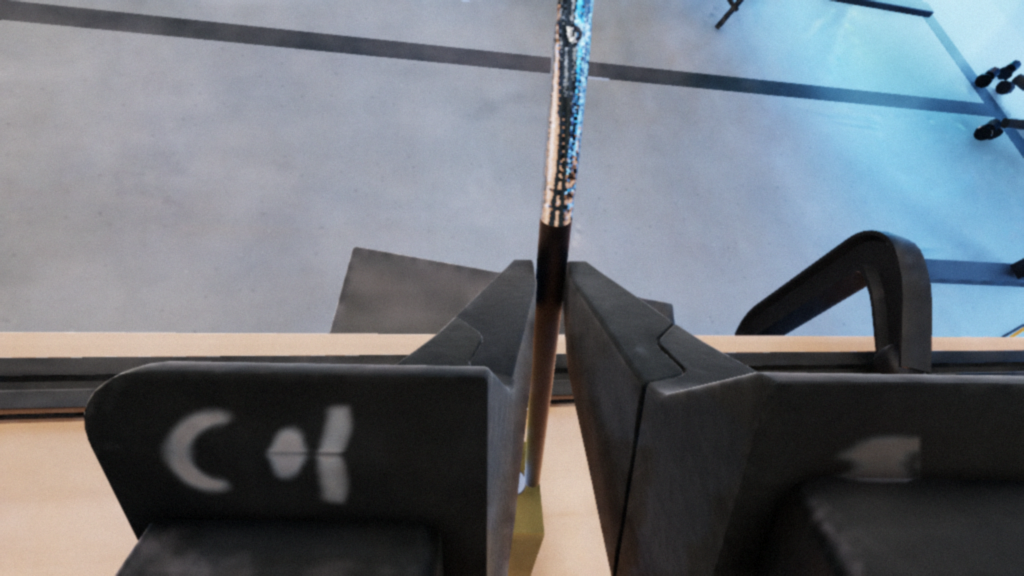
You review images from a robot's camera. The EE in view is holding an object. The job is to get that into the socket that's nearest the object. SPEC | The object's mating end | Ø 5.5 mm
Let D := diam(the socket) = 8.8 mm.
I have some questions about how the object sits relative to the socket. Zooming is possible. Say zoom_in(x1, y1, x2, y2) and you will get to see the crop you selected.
zoom_in(480, 410, 600, 530)
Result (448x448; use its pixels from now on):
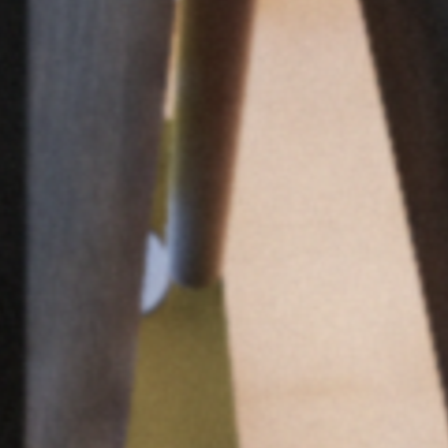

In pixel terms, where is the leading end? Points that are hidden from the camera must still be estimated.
[194, 268]

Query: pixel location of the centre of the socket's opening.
[117, 268]

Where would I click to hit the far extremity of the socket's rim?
[128, 221]

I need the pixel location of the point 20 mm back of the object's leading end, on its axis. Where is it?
[204, 149]

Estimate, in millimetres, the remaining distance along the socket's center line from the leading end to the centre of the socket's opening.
2.4 mm

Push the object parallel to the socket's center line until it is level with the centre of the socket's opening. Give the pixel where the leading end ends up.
[190, 281]

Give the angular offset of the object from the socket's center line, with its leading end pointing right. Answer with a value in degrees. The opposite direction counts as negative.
4

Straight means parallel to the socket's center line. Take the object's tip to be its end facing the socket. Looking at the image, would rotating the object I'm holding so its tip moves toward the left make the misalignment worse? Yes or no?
No

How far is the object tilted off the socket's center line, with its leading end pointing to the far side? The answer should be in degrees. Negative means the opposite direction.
2

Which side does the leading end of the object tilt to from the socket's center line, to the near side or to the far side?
far side

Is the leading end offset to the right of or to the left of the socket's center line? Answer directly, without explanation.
right

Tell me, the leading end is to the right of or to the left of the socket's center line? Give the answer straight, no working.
right

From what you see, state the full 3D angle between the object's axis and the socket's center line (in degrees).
5
